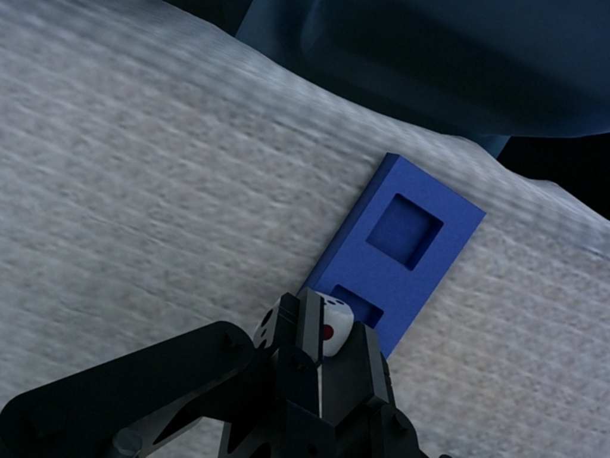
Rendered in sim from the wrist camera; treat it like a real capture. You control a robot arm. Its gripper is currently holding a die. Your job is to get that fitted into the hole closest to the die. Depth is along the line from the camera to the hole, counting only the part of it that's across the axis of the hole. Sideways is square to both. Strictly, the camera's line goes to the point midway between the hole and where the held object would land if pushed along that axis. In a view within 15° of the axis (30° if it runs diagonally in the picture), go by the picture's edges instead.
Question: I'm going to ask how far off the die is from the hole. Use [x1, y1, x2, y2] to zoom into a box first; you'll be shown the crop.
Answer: [190, 200, 410, 420]
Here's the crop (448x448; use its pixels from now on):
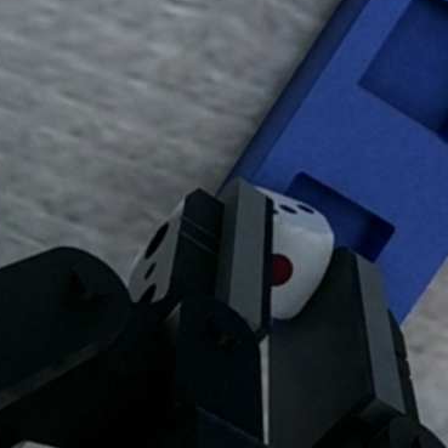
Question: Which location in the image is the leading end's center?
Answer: (264, 234)
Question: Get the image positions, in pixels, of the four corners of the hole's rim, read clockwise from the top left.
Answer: (299, 169), (397, 227), (332, 323), (234, 268)
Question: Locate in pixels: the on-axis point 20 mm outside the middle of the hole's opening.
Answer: (338, 294)
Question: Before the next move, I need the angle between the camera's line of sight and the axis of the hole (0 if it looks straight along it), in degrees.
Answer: 24°
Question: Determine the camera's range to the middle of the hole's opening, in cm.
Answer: 19.1 cm
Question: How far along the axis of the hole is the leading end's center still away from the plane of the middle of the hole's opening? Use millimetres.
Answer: 3 mm
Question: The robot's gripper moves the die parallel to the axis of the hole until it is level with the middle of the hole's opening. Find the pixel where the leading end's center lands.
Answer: (262, 228)
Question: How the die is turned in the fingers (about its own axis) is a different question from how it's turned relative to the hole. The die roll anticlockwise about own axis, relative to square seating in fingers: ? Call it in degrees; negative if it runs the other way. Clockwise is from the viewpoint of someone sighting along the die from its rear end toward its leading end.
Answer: 13
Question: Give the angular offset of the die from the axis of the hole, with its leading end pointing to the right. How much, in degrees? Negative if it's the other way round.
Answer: 1
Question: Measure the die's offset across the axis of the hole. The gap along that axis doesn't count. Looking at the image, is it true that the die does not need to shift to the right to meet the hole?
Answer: No
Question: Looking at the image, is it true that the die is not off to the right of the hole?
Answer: Yes
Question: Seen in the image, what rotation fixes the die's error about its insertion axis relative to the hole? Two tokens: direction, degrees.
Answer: clockwise 10
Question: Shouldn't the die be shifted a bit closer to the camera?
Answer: No
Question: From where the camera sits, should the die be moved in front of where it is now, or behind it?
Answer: behind
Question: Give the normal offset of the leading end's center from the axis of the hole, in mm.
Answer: 11 mm
